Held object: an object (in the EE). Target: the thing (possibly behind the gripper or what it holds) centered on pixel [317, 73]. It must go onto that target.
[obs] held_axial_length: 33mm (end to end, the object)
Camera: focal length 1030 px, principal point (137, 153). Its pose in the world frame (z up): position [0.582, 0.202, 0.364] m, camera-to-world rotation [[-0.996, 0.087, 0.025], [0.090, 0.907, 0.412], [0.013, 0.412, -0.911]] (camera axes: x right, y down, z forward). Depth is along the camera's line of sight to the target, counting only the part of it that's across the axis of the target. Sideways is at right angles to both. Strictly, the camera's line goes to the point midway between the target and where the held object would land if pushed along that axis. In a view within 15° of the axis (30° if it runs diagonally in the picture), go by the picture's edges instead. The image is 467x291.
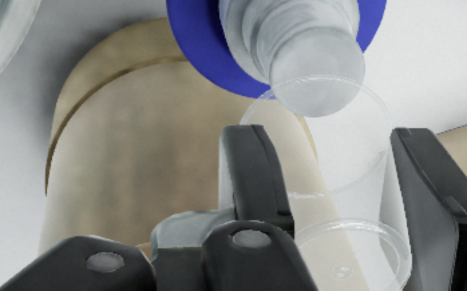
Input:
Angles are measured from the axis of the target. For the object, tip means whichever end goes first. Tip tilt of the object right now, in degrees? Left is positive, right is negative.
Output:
-7°
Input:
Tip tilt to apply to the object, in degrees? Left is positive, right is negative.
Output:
+7°
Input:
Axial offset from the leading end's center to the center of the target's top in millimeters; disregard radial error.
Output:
8 mm
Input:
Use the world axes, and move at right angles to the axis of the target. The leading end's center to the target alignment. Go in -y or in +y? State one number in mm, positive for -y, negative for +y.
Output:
9
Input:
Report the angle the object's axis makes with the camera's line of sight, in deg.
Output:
39 degrees
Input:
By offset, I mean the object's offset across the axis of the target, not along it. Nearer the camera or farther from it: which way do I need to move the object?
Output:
Nearer the camera.
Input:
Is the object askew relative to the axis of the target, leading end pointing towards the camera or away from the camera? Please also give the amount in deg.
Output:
towards, 13 degrees
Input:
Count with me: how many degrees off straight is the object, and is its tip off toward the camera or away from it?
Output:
13 degrees, toward the camera.
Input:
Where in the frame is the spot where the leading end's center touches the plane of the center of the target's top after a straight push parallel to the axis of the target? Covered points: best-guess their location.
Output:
(306, 120)
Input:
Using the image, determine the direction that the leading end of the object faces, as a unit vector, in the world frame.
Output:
[-0.03, -0.25, -0.97]
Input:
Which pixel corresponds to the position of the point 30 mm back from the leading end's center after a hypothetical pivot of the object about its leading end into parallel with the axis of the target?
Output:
(347, 217)
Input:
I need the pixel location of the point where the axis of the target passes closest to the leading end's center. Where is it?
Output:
(325, 89)
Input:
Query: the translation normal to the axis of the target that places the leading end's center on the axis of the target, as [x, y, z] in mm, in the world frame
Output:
[-2.3, -9.1, 0.0]
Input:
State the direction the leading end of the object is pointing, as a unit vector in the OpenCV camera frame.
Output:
[0.00, -0.63, 0.78]
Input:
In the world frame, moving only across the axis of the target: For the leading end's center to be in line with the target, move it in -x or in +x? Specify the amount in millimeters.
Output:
-x, 2 mm
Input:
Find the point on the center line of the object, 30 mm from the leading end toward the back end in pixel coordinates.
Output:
(339, 258)
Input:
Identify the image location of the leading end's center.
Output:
(313, 138)
